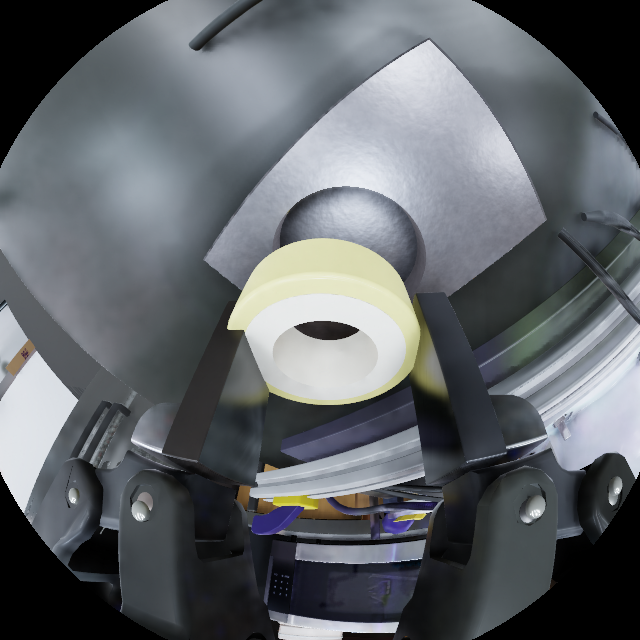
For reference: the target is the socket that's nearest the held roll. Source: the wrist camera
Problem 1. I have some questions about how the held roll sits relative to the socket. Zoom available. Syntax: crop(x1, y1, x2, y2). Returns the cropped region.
crop(160, 90, 480, 410)
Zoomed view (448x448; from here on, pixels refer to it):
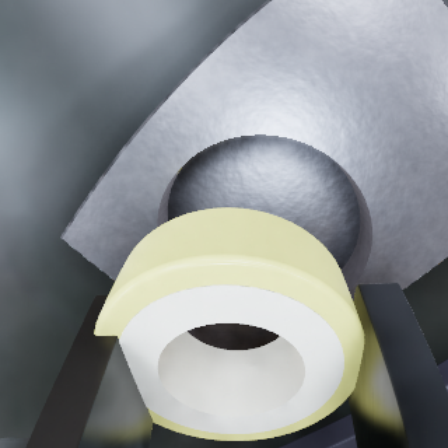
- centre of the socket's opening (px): [266, 239]
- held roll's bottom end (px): [234, 309]
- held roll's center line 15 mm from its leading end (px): [236, 368]
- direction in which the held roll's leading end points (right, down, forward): [0.01, -0.63, 0.77]
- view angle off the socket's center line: 23°
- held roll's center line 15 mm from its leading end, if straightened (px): [229, 366]
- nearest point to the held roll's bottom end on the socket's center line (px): [268, 268]
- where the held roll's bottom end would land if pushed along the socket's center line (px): [237, 275]

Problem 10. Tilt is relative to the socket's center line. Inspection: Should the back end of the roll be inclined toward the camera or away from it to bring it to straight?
The back end should be inclined 2° toward the camera.

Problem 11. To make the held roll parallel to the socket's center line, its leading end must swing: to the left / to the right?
right

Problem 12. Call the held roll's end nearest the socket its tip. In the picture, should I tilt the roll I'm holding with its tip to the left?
No

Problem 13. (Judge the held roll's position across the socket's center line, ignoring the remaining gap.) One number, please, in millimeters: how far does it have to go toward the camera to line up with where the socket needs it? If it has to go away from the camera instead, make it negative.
+8.6 mm

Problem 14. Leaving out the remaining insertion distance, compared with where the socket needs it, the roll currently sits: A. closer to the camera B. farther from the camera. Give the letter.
B
